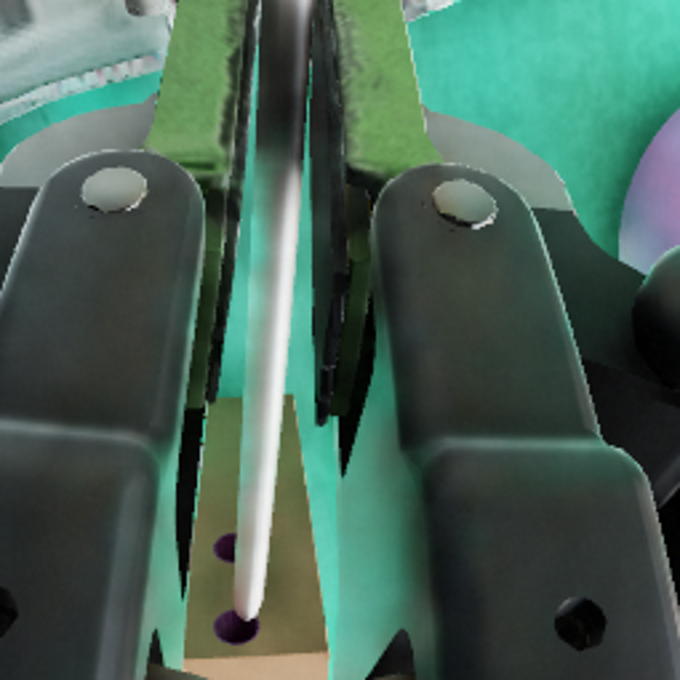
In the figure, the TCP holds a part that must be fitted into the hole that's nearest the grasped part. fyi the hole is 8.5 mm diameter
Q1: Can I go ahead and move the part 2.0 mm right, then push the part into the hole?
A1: Not yet. That move goes the wrong way. Tilt the part's back end 4.2° left and 7.5° farther from the camera, pivoting on its leading end. Move the part 2.0 mm left. Then push it straight in.

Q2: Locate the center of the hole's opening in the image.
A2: [236, 626]

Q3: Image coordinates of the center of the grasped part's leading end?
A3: [246, 618]

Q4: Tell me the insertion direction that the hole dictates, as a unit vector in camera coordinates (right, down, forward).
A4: [0.06, 0.86, 0.50]

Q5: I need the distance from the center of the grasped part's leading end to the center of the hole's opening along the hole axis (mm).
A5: 2.7

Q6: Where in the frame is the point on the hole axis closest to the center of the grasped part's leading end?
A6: [236, 618]

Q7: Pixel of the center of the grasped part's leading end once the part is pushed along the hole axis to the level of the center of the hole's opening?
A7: [246, 626]

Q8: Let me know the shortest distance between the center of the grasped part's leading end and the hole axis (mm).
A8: 2.0
